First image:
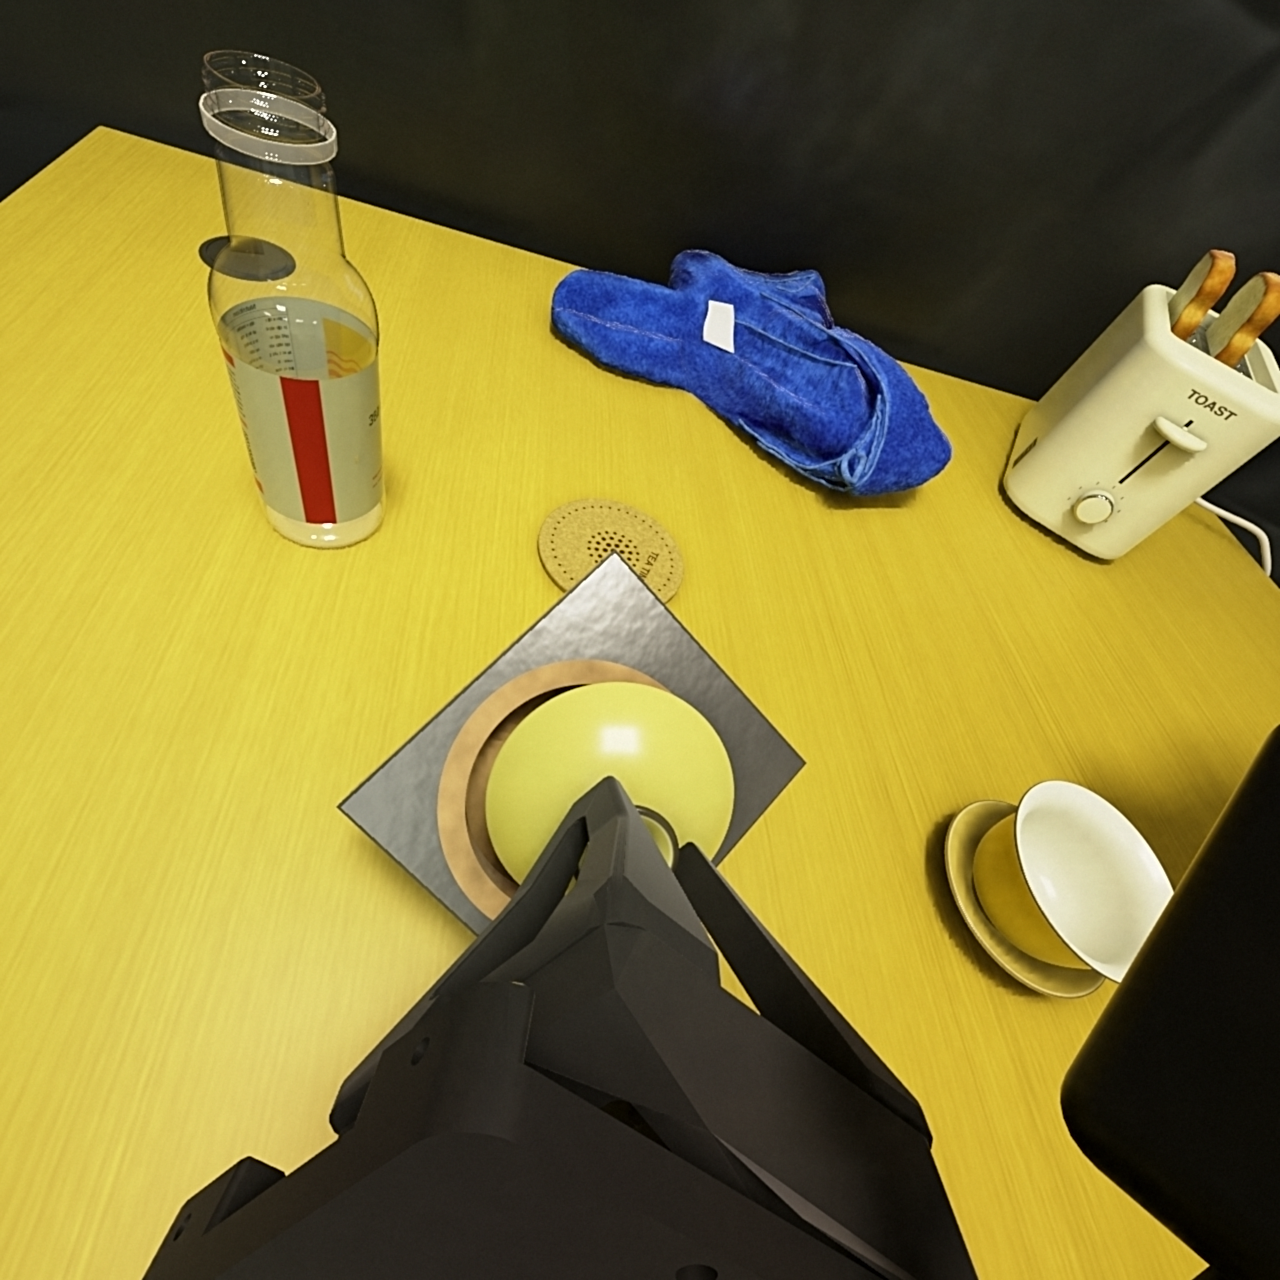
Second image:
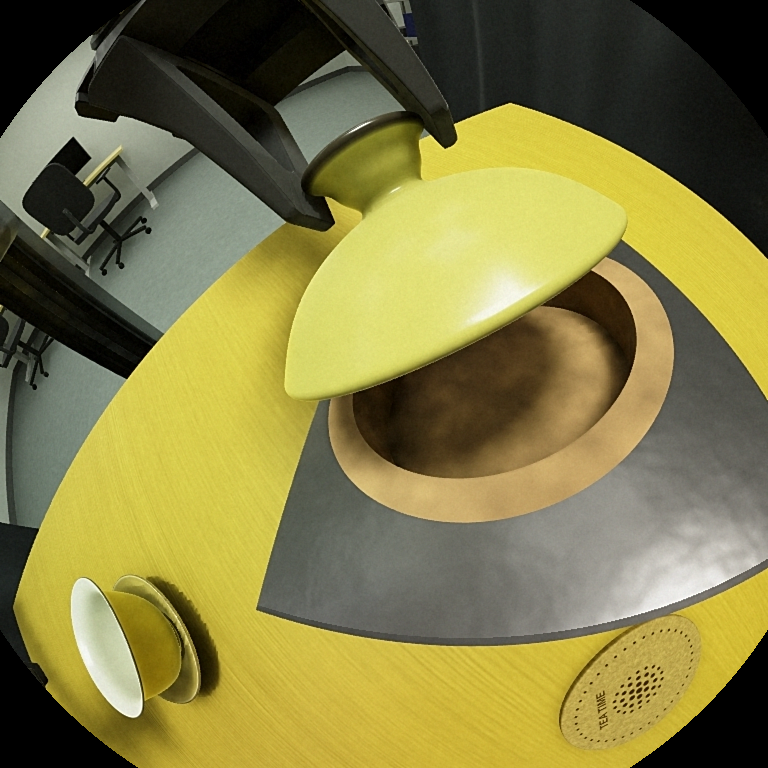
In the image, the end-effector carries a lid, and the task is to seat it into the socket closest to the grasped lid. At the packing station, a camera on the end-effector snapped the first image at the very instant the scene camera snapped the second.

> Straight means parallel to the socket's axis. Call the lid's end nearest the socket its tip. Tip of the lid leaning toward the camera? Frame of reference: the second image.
Yes
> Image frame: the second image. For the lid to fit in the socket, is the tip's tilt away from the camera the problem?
No
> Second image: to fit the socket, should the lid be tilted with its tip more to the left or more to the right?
left
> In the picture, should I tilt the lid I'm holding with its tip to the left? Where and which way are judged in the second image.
Yes
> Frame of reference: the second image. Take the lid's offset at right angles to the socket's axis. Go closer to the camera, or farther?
Farther.
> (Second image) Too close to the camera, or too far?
Too close.
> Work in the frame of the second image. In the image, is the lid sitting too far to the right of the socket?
No
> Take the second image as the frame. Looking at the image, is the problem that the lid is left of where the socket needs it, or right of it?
It's left of it.
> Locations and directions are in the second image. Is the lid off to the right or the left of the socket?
It's off to the left.
